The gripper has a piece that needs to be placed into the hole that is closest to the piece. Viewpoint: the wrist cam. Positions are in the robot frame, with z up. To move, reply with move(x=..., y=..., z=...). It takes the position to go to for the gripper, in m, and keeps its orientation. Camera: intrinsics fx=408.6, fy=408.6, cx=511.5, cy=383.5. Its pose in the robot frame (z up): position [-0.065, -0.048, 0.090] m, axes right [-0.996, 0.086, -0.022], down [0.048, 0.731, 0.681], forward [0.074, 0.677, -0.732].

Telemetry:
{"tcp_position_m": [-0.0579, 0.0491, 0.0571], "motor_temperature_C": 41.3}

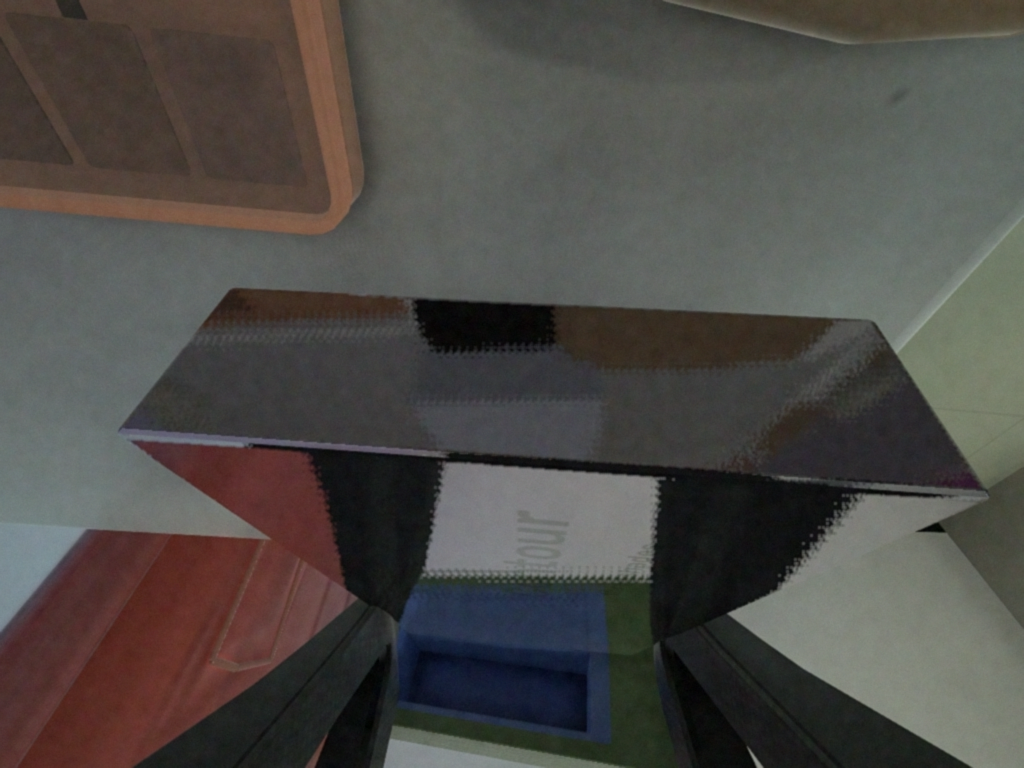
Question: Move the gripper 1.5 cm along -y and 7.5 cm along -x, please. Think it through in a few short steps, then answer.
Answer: Now at [-0.0579, 0.0491, 0.0571]
Move by [-0.0750, -0.0150, 0.0000]
x: -0.0579 - 0.0750 = -0.1329
y: 0.0491 - 0.0150 = 0.0341
z: 0.0571 + 0.0000 = 0.0571
Final answer: move(x=-0.1329, y=0.0341, z=0.0571)
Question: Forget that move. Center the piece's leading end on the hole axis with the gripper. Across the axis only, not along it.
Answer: move(x=-0.0459, y=0.0491, z=0.0672)
